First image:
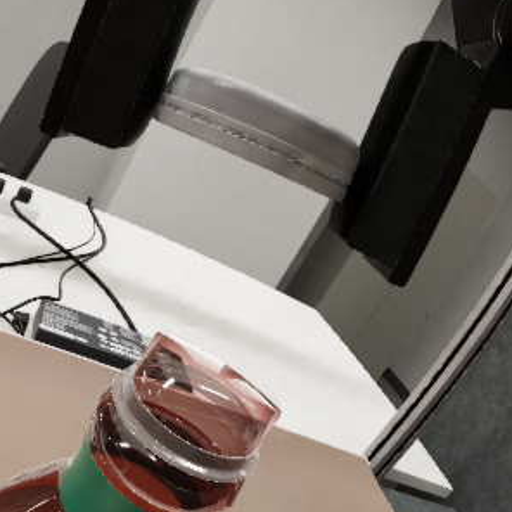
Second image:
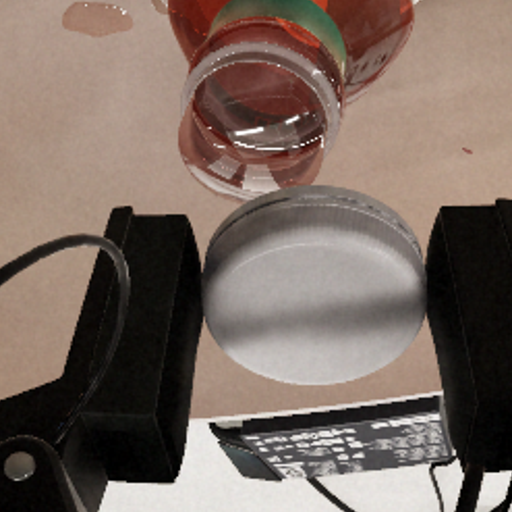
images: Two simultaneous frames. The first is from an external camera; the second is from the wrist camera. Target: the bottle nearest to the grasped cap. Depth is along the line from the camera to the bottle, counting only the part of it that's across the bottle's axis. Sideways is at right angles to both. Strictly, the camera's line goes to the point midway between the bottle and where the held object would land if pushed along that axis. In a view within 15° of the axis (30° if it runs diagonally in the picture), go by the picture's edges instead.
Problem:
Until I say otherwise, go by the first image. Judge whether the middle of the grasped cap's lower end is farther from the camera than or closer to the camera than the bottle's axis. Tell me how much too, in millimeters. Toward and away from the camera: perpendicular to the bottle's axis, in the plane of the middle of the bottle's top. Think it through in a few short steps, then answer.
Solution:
The first image: leading end at (248, 156), bottle at (219, 372)
The second image: leading end at (314, 272), bottle at (249, 148)
Let g be the gap along the axis, d the offset away from the first image's camera, and s the offset to the right in the first image
s ≈ -18.1 mm
In the first image it looks 39.0 mm out along the axis: 0.93 g + 0.38 d + 0.03 s = 39.0
In the second image it looks 18.7 mm out along the axis: 0.58 g + 0.81 d + 0.09 s = 18.7
Solving: g = 45.6 mm, d = -7.6 mm
Final answer: Closer, 7.6 mm
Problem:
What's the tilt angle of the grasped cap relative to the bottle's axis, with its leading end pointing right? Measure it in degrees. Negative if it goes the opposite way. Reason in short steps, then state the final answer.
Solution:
Leading end at (248, 156)
10 mm back along its center line: (267, 111)
If it were straight, that would be at (272, 114)
The difference has a component of 4.6 px left
At about 5.2 px/mm, that's 4.6 / 5.2 = 0.9 mm
Its tail end leans asin(0.9 / 10) = 5° that way, so its leading end points right
Final answer: 5
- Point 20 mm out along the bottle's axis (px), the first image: (264, 302)
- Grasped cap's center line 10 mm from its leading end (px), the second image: (314, 311)
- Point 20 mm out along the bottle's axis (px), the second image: (235, 200)
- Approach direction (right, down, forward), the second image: [0.04, -0.51, 0.86]
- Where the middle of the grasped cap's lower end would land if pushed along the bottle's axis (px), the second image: (329, 137)
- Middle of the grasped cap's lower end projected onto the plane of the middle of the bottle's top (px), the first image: (145, 341)
